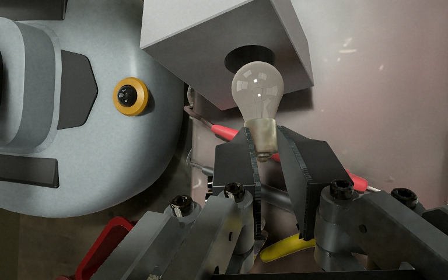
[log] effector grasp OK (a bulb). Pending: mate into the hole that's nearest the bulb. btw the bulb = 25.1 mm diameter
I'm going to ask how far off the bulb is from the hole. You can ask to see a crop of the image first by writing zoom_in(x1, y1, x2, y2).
zoom_in(130, 0, 360, 230)
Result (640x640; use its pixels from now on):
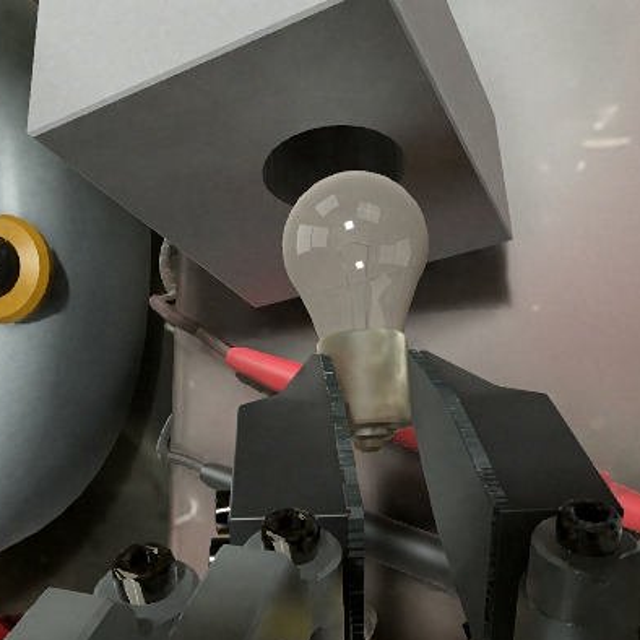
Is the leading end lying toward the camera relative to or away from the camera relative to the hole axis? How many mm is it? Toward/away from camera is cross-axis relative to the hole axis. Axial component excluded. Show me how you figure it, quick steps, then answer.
Leading end at [349, 178], hole at [333, 171]
Gap along the axis ≈ 3.1 mm
Pushed straight in, it lands at [348, 163]
Its miss has a component of 7.2 px toward the camera
Scale that way ≈ 3.33 px/mm
Offset = 7.2 / 3.33 = 2.2 mm
Answer: toward, 2.2 mm
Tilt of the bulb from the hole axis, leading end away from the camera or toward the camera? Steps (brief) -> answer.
Leading end at [349, 178]
30 mm back along its center line: [361, 343]
If it were straight, that would be at [360, 333]
The difference has a component of 11.9 px away from the camera
At about 2.37 px/mm, that's 11.9 / 2.37 = 5.0 mm
Its rear end leans asin(5.0 / 30) = 10° that way, so its leading end points toward the camera
Answer: toward
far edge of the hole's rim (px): [336, 210]
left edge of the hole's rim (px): [262, 178]
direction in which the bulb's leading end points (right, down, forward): [-0.05, -0.98, 0.18]
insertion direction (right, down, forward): [-0.02, -0.94, 0.34]
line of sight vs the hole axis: 55 degrees
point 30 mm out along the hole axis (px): [343, 323]
